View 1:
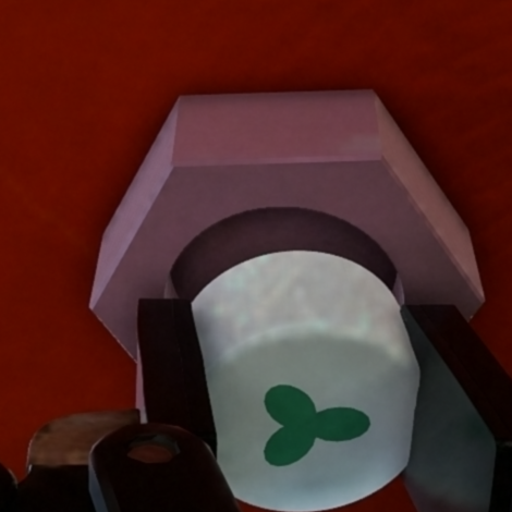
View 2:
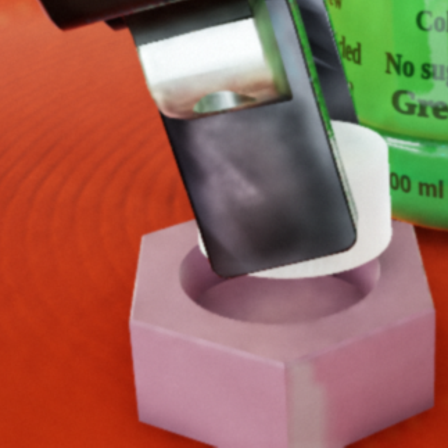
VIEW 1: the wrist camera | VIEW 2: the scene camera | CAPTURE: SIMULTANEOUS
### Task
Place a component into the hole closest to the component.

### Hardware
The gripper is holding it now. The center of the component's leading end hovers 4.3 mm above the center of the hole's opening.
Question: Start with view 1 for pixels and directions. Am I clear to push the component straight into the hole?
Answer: Not yet. Swing the component's tail end 7.3° left, pivoting on its leading end. Shift the component 0.8 mm left and 2.7 mm towards the camera. Then push it straight in.
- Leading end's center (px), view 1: (289, 342)
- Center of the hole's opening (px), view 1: (282, 306)
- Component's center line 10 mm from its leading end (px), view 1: (300, 391)
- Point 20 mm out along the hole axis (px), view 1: (284, 406)
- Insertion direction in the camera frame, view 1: [0.11, -0.49, 0.87]
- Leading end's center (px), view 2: (295, 241)
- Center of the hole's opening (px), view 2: (278, 268)
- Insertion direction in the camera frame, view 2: [0.06, 0.92, 0.40]
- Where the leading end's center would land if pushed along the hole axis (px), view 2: (295, 265)
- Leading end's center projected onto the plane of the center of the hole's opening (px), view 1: (289, 322)
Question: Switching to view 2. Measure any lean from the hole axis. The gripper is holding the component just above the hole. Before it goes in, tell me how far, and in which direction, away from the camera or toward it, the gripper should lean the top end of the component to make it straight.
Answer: 7.3 degrees, toward the camera
